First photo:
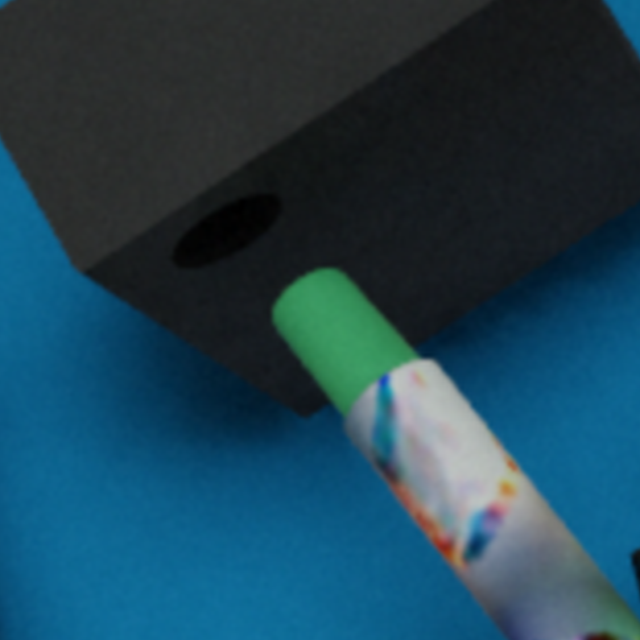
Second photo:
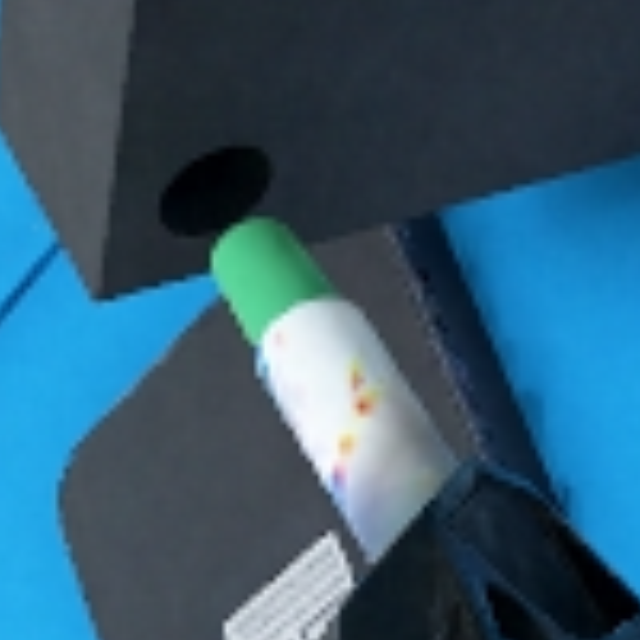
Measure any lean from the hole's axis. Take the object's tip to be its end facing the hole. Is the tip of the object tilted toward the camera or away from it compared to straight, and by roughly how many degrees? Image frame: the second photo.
Away from the camera, 8°

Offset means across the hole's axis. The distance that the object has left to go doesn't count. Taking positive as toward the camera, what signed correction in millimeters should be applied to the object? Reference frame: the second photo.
-3.6 mm
